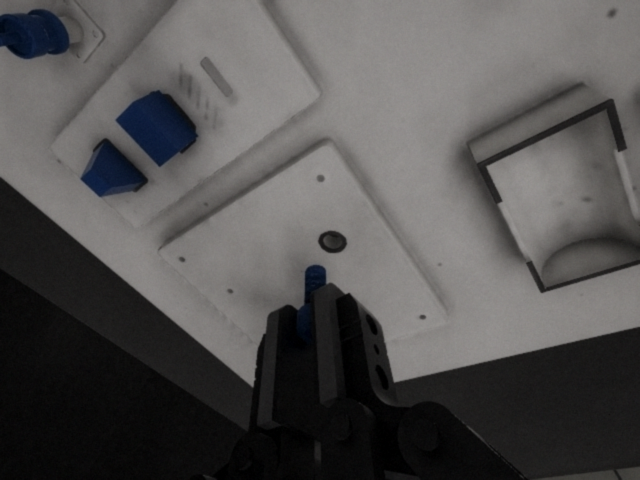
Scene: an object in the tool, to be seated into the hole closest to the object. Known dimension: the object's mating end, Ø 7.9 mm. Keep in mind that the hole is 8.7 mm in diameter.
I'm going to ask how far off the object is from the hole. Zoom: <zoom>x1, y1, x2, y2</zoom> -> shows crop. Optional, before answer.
<zoom>280, 190, 410, 320</zoom>
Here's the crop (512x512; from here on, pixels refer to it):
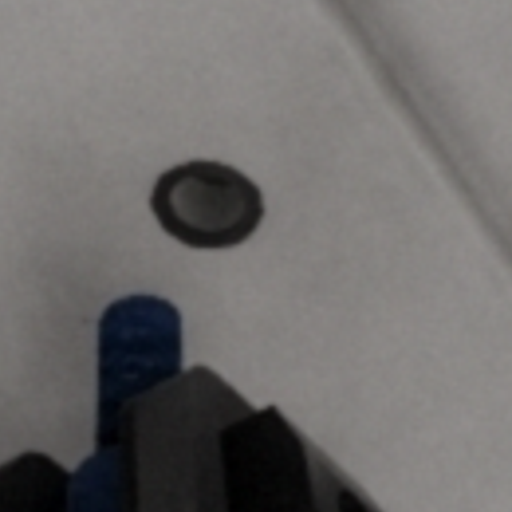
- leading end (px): (140, 321)
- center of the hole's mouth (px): (206, 205)
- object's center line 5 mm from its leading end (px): (140, 359)
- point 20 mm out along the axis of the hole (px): (179, 319)
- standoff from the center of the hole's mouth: 29 mm
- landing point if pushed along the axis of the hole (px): (186, 150)
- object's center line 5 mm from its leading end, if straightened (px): (130, 356)
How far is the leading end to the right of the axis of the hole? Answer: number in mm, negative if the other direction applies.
-4
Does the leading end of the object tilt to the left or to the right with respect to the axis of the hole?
left
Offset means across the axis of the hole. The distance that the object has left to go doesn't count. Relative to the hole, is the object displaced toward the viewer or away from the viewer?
Toward the viewer
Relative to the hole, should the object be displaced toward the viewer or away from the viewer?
Away from the viewer
